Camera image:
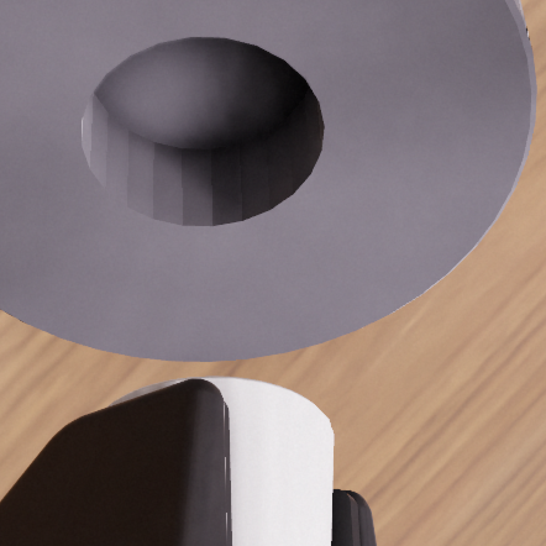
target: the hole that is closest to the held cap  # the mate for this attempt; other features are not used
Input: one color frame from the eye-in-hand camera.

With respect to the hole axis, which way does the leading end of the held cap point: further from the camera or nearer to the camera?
Nearer
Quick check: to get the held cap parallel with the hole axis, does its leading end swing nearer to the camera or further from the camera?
Further
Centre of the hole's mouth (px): (202, 136)
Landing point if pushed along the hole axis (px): (203, 151)
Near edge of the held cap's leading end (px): (208, 372)
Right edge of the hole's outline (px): (324, 133)
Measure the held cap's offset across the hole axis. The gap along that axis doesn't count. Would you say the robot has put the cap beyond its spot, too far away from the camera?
Yes
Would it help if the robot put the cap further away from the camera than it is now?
No
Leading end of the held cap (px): (210, 434)
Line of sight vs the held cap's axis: 62°
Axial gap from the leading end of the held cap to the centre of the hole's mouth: 31.0 mm
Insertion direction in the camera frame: [-0.01, -0.70, 0.72]
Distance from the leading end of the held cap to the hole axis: 1.6 mm
